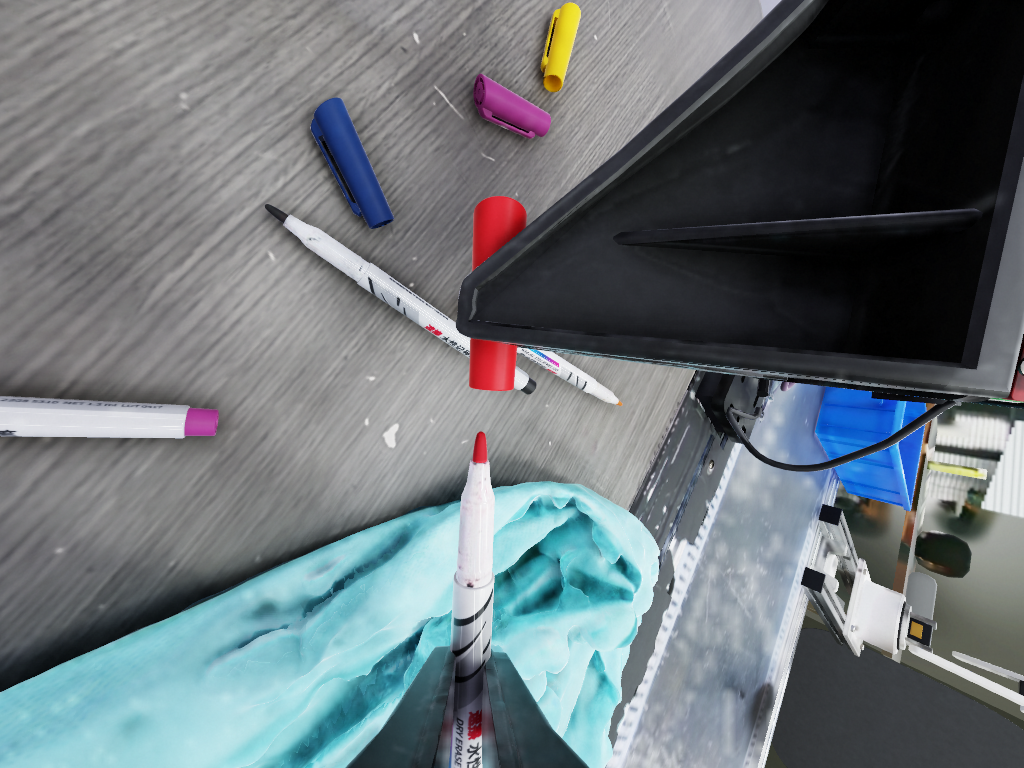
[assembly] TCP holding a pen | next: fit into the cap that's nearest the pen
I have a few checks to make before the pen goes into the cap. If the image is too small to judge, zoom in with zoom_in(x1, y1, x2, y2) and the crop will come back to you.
zoom_in(350, 340, 580, 570)
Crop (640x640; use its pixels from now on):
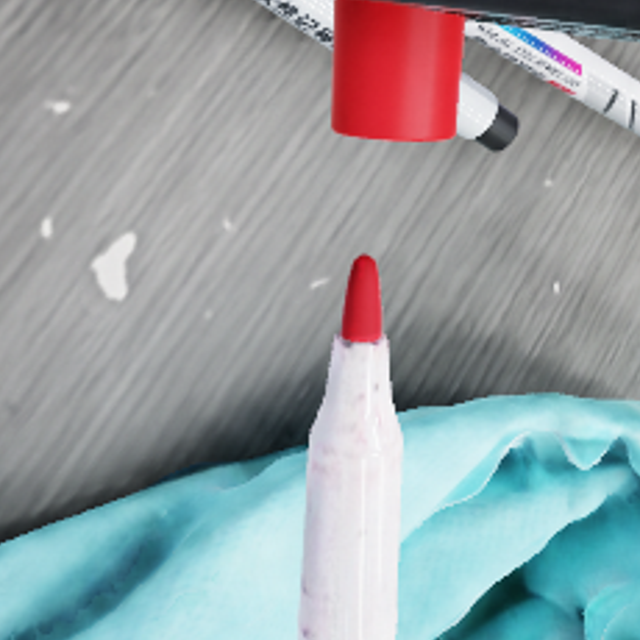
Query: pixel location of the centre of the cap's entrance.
(393, 133)
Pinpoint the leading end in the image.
(365, 254)
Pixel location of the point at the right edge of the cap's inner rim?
(446, 136)
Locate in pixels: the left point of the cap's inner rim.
(340, 131)
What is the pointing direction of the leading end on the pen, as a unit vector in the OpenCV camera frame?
[0.06, -0.99, -0.09]
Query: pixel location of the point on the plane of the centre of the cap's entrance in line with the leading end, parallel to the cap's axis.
(370, 135)
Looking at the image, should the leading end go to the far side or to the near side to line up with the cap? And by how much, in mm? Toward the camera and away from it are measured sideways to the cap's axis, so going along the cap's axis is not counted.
Far side, 2 mm
